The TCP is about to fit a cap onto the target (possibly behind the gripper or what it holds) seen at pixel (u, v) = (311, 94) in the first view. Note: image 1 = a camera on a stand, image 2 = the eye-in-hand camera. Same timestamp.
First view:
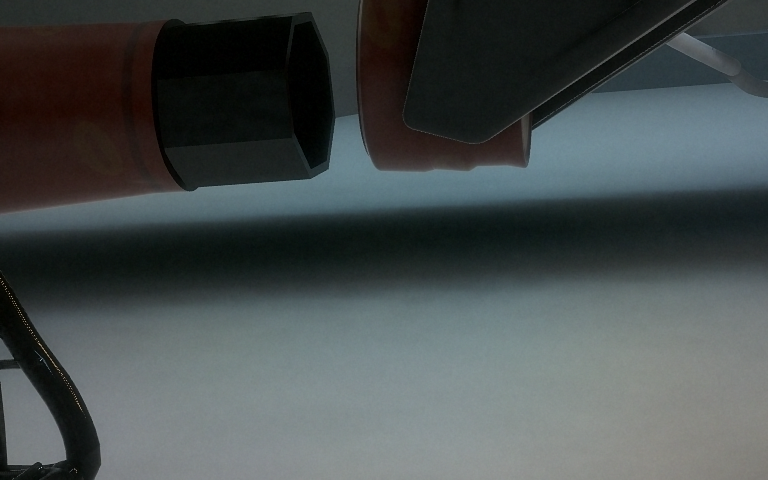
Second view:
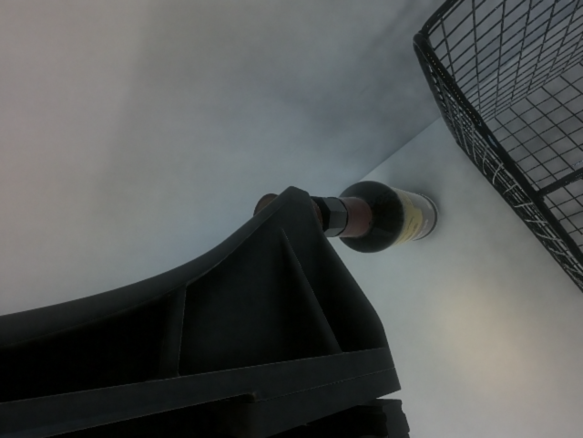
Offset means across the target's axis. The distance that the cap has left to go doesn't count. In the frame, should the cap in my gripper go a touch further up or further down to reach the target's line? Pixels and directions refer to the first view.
down

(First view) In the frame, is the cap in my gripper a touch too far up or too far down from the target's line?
up

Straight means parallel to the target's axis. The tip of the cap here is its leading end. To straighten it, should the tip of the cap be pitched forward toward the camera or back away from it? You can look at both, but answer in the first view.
The tip should be pitched back away from the camera.

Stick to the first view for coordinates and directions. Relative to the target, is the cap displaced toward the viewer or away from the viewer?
Away from the viewer

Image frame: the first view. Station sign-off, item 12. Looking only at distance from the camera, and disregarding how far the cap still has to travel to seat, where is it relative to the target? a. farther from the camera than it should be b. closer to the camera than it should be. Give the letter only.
a

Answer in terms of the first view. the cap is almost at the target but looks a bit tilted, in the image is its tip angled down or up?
its tip is angled up.

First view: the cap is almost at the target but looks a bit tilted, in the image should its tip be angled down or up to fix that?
its tip should be angled down.

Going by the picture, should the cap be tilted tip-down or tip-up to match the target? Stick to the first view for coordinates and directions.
tip-down
